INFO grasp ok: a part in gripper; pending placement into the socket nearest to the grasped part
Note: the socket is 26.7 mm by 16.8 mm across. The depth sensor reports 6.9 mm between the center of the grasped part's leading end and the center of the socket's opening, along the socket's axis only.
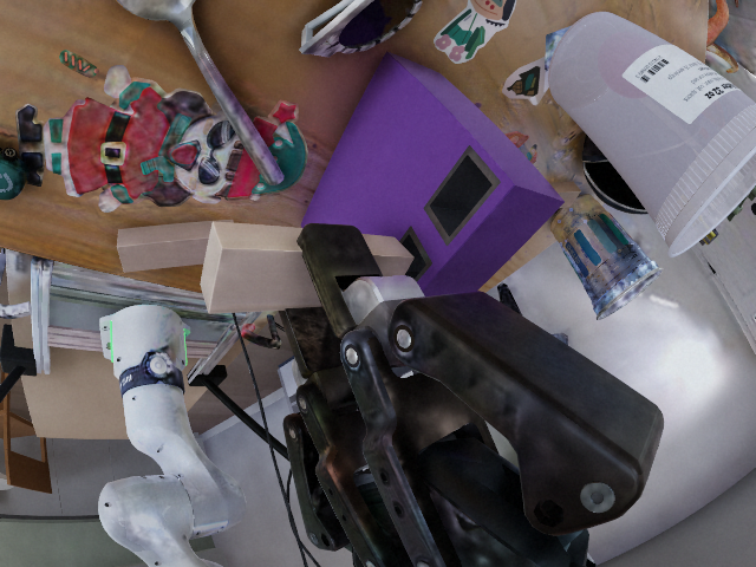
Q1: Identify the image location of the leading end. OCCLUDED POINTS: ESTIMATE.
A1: [391, 270]
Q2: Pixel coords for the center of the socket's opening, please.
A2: [401, 268]
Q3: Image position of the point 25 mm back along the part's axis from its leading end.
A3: [342, 269]
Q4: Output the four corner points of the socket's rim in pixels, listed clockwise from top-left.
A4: [409, 233], [426, 264], [394, 302], [380, 272]
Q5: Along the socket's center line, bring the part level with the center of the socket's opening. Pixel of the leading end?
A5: [404, 270]
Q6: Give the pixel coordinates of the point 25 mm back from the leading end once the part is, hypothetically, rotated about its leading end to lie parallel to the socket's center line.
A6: [338, 271]
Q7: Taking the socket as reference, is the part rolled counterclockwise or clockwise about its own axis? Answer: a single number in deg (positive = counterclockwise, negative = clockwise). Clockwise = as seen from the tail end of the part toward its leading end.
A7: 14
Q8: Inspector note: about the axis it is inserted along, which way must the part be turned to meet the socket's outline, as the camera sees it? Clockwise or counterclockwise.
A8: clockwise
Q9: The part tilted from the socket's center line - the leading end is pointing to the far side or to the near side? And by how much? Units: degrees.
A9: 6° to the far side
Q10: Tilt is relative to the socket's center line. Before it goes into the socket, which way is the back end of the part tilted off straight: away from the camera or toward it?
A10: The back end is tilted 6° toward the camera.
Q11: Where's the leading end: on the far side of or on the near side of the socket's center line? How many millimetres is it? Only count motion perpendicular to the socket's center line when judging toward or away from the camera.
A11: 1.8 mm to the near side
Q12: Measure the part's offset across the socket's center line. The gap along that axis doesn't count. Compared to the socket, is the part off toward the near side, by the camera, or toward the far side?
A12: Toward the near side, 1.8 mm.
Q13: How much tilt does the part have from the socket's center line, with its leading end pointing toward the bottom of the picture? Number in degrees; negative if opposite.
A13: 1
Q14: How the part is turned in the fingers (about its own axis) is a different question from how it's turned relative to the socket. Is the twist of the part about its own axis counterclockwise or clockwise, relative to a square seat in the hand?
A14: Counterclockwise
